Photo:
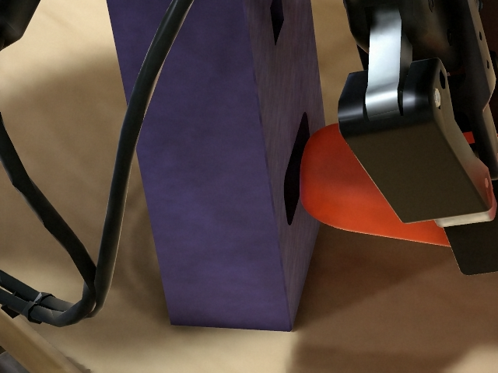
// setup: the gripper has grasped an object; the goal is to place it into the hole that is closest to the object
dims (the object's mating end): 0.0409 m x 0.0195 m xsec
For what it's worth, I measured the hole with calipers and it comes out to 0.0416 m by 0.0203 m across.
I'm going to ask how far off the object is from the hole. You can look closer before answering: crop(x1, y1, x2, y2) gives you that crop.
crop(220, 40, 450, 270)
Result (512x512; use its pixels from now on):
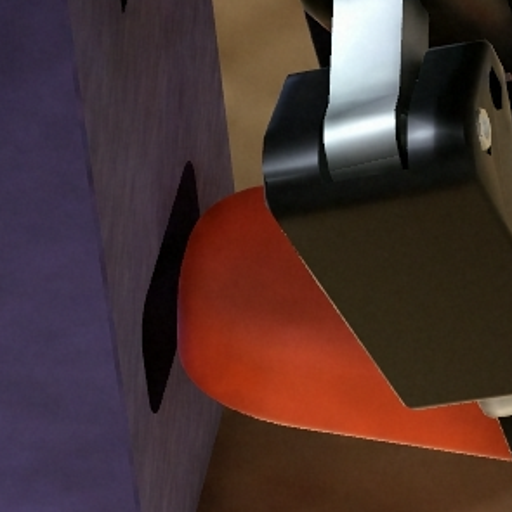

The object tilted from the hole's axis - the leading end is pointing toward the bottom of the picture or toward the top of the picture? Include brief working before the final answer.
Leading end at (182, 286)
10 mm back along its center line: (250, 295)
If it were straight, that would be at (250, 289)
The difference has a component of 6.2 px toward the bottom of the picture
At about 6.86 px/mm, that's 6.2 / 6.86 = 0.9 mm
Its rear end leans asin(0.9 / 10) = 5° that way, so its leading end points toward the top of the picture
Answer: Up

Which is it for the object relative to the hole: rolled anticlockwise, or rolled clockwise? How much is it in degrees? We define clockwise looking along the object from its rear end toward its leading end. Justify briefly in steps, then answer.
Across its leading end, its midline runs from (181, 327) to (183, 244)
Matched to the hole, that would run from (181, 328) to (184, 243)
So it's rolled about 2° anticlockwise
Answer: 2° anticlockwise

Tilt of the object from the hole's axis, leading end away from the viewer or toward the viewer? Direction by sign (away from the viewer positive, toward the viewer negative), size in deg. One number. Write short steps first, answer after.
Leading end at (182, 286)
10 mm back along its center line: (250, 295)
If it were straight, that would be at (250, 289)
The difference has a component of 1.1 px away from the viewer
At about 1.29 px/mm, that's 1.1 / 1.29 = 0.9 mm
Its rear end leans asin(0.9 / 10) = 5° that way, so its leading end points toward the viewer
Answer: -5
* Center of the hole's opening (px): (172, 285)
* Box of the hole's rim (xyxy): [141, 160, 201, 413]
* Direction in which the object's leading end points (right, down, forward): [-0.98, -0.13, 0.14]
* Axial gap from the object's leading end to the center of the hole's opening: 1.6 mm
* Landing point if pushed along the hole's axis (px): (172, 286)
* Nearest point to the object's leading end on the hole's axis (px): (183, 285)
